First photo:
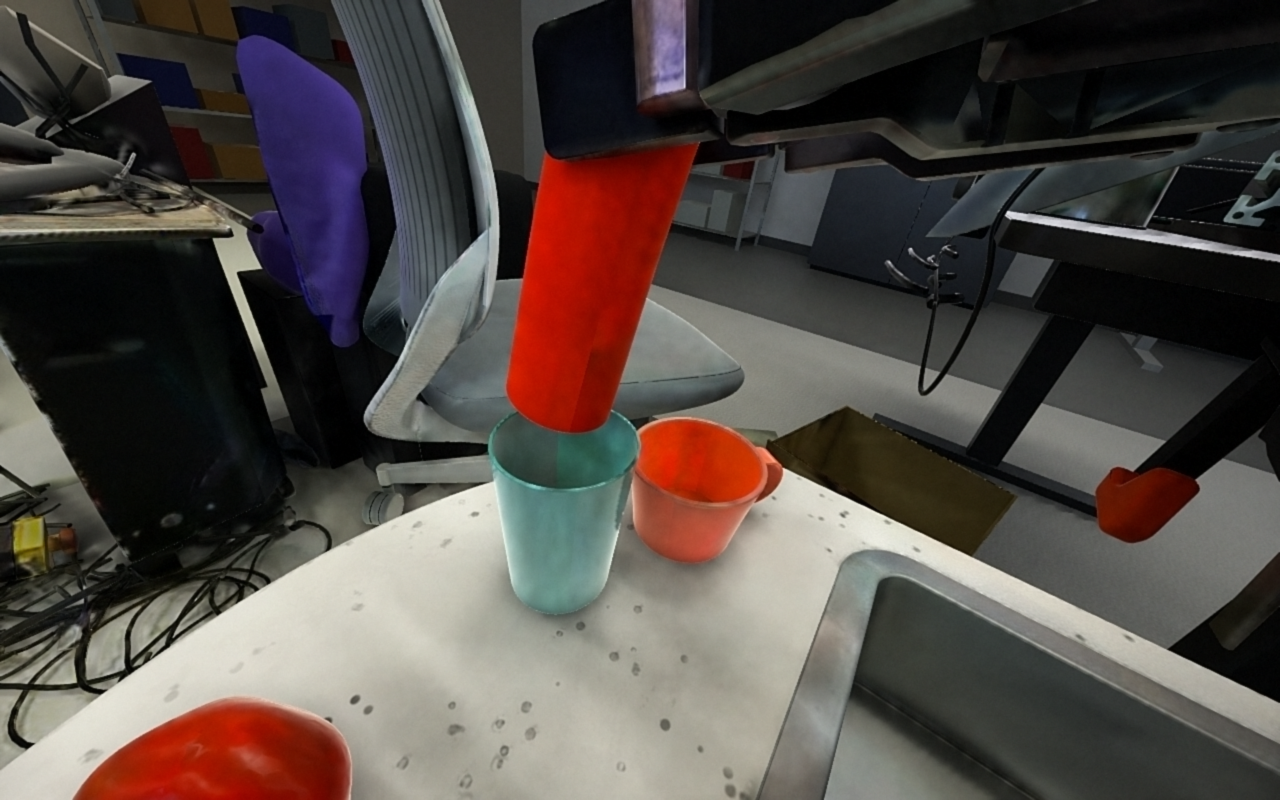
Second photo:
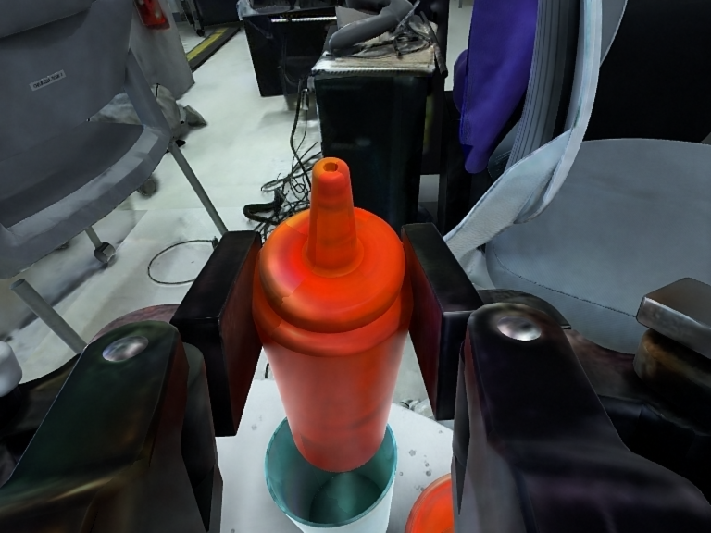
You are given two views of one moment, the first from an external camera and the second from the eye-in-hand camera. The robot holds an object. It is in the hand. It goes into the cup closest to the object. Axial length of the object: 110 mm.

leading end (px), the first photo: [558, 399]
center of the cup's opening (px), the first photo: [567, 439]
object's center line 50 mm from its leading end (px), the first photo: [610, 251]
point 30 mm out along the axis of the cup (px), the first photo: [570, 354]
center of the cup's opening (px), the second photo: [330, 453]
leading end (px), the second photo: [338, 421]
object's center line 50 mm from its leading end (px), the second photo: [340, 368]
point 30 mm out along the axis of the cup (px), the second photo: [319, 411]
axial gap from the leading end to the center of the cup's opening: 0.99 cm
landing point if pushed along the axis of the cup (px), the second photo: [341, 434]
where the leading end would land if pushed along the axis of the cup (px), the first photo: [558, 425]
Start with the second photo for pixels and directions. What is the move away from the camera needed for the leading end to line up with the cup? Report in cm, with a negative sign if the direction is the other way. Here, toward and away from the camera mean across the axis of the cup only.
-0.60
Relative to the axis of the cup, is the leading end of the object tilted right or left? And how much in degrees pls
left, 3°
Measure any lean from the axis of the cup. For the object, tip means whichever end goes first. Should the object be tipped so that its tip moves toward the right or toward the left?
Its tip should move toward the right.
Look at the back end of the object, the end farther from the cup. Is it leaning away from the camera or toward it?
Toward it
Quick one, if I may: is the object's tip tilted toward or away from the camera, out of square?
Away
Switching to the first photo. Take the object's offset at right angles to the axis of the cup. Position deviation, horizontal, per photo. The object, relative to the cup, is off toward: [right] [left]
Left
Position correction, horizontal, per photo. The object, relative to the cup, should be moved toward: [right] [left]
Right
